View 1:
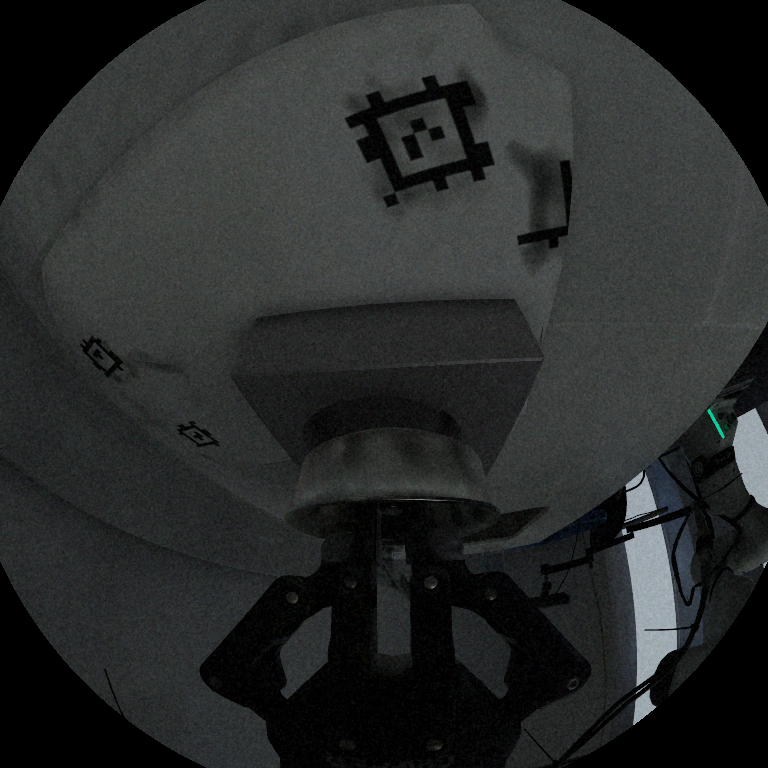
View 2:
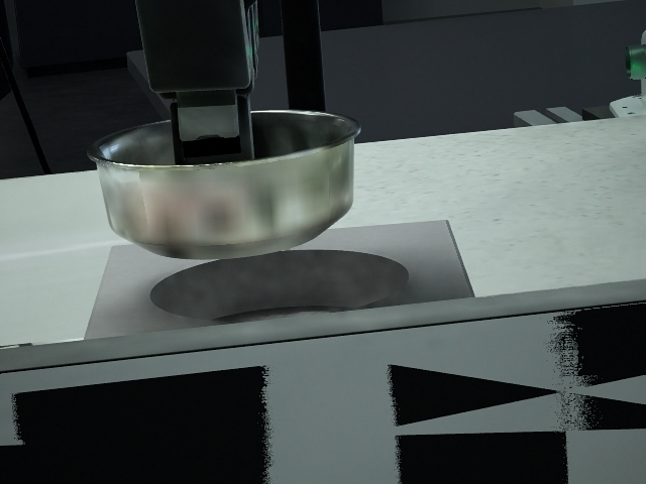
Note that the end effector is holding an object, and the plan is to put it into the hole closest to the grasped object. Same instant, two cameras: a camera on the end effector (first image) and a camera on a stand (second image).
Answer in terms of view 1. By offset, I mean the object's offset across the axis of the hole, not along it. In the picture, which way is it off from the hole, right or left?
right
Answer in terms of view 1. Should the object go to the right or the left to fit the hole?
It should go to the left.
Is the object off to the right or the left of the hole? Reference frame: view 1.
It's off to the right.
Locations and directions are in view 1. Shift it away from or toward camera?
Away
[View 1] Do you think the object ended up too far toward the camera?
Yes
